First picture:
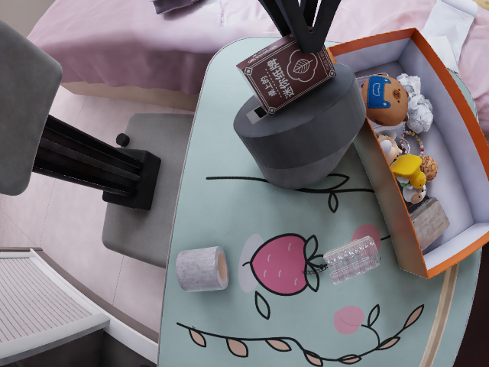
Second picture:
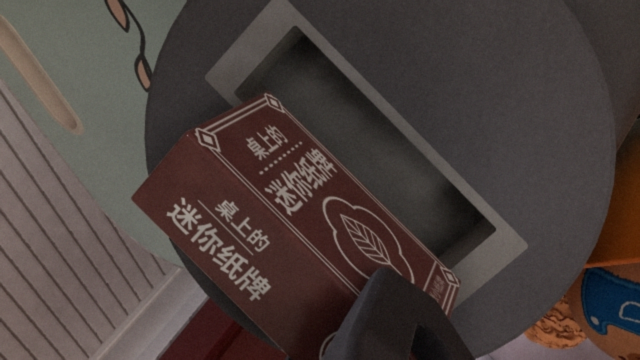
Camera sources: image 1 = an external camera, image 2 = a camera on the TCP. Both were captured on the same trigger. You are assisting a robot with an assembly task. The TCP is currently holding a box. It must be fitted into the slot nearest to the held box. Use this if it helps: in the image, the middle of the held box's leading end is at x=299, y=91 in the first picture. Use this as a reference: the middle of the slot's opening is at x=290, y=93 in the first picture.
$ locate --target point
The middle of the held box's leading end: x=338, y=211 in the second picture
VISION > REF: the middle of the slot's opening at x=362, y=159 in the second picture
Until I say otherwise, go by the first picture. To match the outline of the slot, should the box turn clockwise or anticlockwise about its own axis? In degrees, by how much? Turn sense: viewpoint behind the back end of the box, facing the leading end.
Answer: 1° clockwise
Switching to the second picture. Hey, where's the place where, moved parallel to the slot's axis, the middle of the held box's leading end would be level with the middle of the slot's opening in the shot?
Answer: x=340, y=208
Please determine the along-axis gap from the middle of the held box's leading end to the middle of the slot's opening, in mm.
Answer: 3
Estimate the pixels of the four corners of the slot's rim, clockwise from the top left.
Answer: x=295, y=24, x=497, y=229, x=427, y=289, x=232, y=92
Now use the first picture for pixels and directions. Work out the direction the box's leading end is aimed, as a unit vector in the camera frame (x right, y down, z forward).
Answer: [0.50, 0.62, 0.61]
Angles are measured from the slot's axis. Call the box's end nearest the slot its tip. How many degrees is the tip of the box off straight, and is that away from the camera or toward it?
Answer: 4°, away from the camera
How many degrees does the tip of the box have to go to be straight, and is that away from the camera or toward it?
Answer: 4°, toward the camera
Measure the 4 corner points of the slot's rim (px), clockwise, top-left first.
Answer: x=253, y=110, x=316, y=73, x=328, y=77, x=260, y=118
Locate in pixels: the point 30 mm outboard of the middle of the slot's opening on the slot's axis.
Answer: x=273, y=62
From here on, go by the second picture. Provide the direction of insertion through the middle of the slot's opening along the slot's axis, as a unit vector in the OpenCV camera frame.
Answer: [0.24, -0.24, 0.94]
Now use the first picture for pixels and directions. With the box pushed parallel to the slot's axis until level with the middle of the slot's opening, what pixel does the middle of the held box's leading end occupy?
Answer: x=300, y=94
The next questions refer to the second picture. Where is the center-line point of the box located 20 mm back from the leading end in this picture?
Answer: x=311, y=243
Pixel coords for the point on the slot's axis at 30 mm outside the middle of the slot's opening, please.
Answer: x=333, y=193
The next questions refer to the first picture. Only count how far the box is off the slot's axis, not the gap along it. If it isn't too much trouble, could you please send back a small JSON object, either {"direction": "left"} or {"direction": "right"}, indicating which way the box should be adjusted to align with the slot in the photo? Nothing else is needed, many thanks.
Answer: {"direction": "left"}
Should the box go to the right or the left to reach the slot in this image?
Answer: The left
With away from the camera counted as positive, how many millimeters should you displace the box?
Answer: 11 mm
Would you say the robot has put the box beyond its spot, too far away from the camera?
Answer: No
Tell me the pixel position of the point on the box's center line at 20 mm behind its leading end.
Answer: x=288, y=69
